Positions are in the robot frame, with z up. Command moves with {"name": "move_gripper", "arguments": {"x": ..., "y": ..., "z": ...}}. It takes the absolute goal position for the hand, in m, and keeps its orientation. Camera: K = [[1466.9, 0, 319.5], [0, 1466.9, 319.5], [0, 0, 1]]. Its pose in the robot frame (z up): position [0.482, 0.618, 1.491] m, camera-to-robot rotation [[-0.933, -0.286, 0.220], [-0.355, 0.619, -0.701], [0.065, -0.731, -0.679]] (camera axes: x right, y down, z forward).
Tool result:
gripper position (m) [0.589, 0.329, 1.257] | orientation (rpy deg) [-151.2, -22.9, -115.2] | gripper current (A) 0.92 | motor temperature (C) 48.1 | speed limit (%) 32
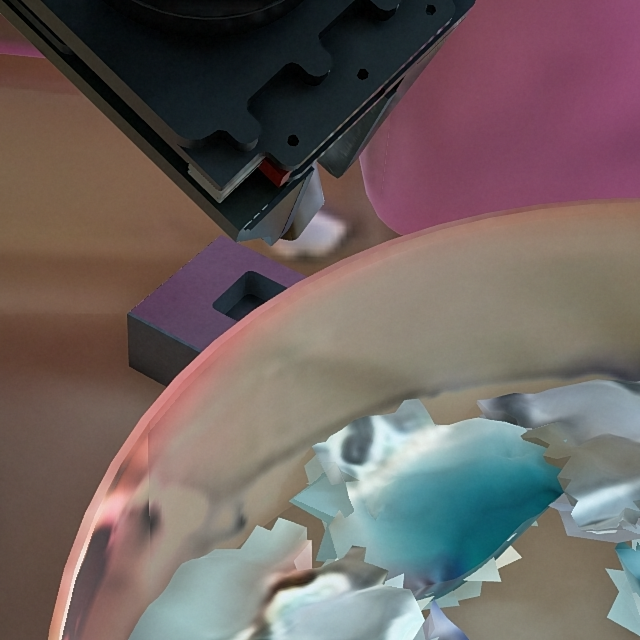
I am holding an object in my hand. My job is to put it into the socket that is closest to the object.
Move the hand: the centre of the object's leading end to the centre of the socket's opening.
{"name": "move_gripper", "arguments": {"x": 0.592, "y": 0.330, "z": 1.224}}

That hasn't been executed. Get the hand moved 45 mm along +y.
{"name": "move_gripper", "arguments": {"x": 0.589, "y": 0.374, "z": 1.257}}
